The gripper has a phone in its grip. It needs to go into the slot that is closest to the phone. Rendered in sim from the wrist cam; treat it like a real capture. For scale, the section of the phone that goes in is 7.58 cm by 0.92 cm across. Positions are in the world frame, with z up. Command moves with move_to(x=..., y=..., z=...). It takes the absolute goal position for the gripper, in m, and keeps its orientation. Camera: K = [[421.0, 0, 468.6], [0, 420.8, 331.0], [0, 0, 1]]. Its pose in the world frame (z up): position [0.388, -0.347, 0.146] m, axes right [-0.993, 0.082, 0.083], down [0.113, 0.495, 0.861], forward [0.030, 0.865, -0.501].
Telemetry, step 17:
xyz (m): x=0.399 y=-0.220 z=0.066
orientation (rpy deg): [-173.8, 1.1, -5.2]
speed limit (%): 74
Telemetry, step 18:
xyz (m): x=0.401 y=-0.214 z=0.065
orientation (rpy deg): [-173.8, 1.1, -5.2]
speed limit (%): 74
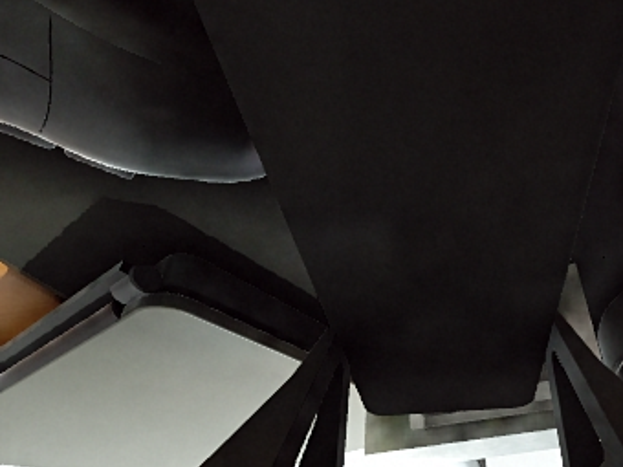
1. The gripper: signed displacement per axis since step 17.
x=0.002 y=0.006 z=-0.001
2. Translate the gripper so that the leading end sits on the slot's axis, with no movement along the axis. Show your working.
Now at x=0.401 y=-0.214 z=0.065
Move by x=-0.018 y=-0.002 z=0.000
x: 0.401 - 0.018 = 0.383
y: -0.214 - 0.002 = -0.216
z: 0.065 + 0.000 = 0.065
Answer: move_to(x=0.383, y=-0.216, z=0.065)
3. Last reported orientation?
[-173.8, 1.1, -5.2]
